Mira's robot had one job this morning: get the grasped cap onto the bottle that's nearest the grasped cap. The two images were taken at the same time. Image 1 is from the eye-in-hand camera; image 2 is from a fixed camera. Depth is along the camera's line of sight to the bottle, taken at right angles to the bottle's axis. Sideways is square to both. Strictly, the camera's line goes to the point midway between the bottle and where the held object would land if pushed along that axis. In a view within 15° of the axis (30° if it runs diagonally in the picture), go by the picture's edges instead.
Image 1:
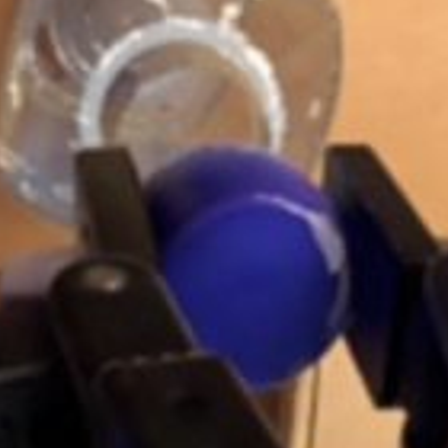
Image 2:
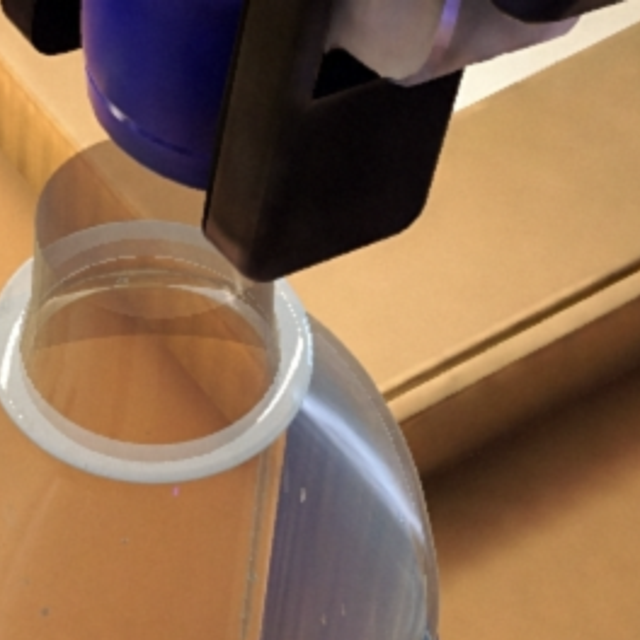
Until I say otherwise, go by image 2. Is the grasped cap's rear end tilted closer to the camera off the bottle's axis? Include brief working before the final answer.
If it were straight, the grasped cap would be seen about 45° from end-on
It's seen about 51° from end-on
Its rear end leans 51 - 45 = 6° farther from the camera, so its leading end points closer to the camera
Final answer: no

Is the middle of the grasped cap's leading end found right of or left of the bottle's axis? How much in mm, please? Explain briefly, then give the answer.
Leading end at [242, 95], bottle at [156, 222]
Gap along the axis ≈ 7.5 mm
Pushed straight on, it lands at [237, 152]
Its miss has a component of 76.5 px right
Scale that way ≈ 10.44 px/mm
Offset = 76.5 / 10.44 = 7.3 mm
Final answer: 7.3 mm right

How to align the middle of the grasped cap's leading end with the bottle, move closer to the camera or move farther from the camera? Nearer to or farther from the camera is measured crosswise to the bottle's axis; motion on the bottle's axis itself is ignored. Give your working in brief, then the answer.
Image 2: leading end at [242, 95], bottle at [156, 222]
Image 1: leading end at [221, 238], bottle at [194, 147]
Let g be the gap along the axis, d the offset away from image 2's camera, and s the offset to the right in image 2
s ≈ 7.3 mm
In image 2 it looks 12.2 mm out along the axis: 0.67 g + 0.75 d - 0.02 s = 12.2
In image 1 it looks 13.4 mm out along the axis: 0.23 g + 0.87 d + 0.43 s = 13.4
Solving: g = 7.4 mm, d = 9.8 mm
Final answer: closer
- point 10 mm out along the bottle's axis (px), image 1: [201, 162]
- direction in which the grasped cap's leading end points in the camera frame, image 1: [-0.03, -0.30, 0.95]
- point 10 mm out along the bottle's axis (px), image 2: [159, 148]
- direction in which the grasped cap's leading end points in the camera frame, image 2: [-0.08, 0.58, 0.81]
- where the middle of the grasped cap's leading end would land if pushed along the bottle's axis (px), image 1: [215, 224]

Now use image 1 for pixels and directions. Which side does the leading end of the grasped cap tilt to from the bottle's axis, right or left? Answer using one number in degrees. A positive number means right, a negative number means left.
-2

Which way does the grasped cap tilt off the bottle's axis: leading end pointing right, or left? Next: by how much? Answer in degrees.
2 degrees left
